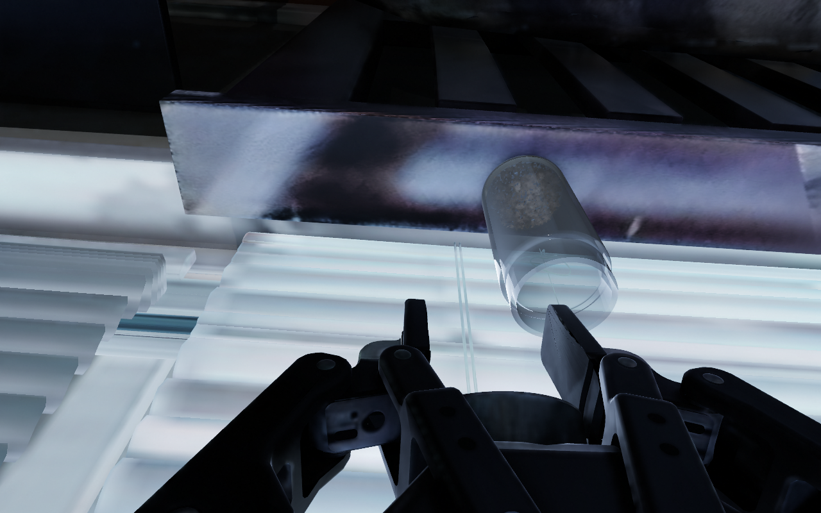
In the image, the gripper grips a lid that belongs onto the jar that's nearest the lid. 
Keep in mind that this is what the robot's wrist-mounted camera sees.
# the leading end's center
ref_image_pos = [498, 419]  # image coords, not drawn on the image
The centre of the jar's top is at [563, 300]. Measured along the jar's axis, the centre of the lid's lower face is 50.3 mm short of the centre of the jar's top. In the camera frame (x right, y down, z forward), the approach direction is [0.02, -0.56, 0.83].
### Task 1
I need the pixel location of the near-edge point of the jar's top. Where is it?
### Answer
[555, 258]
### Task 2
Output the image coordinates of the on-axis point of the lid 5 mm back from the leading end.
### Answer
[500, 437]
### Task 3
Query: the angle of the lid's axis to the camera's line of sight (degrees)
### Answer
73°
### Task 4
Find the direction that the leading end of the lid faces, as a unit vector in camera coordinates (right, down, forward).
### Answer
[0.04, -0.81, 0.59]
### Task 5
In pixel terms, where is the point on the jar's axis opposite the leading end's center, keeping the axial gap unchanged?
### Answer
[607, 416]
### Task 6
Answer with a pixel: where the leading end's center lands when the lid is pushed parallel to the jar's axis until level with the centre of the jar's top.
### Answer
[481, 303]
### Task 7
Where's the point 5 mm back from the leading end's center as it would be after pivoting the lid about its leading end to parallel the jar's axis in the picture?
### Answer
[501, 434]
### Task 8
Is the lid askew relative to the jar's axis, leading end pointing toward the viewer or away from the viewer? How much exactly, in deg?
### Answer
toward, 19°
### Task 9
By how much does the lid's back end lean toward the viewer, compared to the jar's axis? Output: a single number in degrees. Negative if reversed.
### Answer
-19
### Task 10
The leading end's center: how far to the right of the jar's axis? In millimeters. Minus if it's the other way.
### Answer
-28.9
